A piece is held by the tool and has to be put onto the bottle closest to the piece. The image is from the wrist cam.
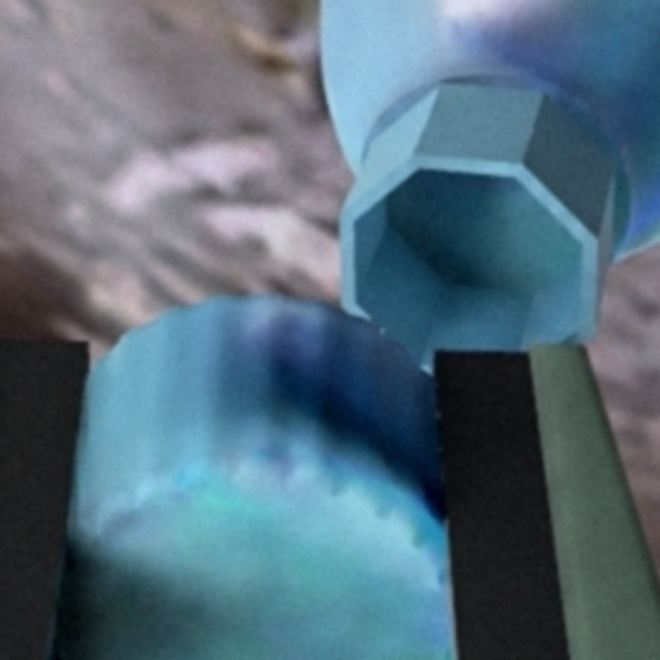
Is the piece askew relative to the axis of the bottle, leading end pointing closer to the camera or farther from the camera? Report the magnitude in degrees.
Closer, 3 degrees

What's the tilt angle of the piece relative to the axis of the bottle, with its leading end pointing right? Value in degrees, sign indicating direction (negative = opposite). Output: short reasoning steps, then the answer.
Leading end at (260, 446)
10 mm back along its center line: (258, 534)
If it were straight, that would be at (228, 520)
The difference has a component of 32.7 px right
At about 13.07 px/mm, that's 32.7 / 13.07 = 2.5 mm
Its tail end leans asin(2.5 / 10) = 14° that way, so its leading end points left
=> -14

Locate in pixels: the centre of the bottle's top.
(466, 274)

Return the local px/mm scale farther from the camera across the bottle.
8.9

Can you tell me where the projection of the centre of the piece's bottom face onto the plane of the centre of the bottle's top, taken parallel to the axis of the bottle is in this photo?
(356, 224)
